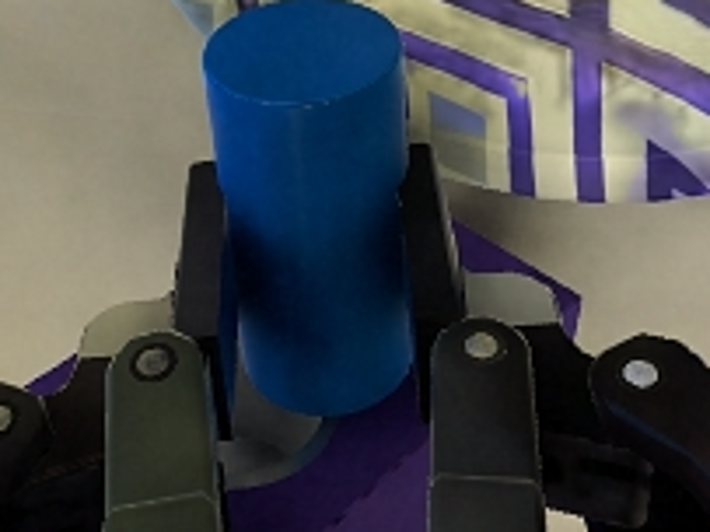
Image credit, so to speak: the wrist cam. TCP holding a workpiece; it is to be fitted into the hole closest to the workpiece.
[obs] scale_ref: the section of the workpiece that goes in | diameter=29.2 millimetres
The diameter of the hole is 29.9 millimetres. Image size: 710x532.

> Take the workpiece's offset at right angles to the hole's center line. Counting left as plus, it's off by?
-15.4 mm
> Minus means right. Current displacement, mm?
-15.4 mm
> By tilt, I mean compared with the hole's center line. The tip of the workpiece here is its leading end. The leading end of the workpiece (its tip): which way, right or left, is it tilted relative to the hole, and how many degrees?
Right, 7°
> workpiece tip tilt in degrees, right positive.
7
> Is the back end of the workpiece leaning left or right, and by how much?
Left, 7°
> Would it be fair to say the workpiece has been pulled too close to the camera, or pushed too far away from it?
pushed
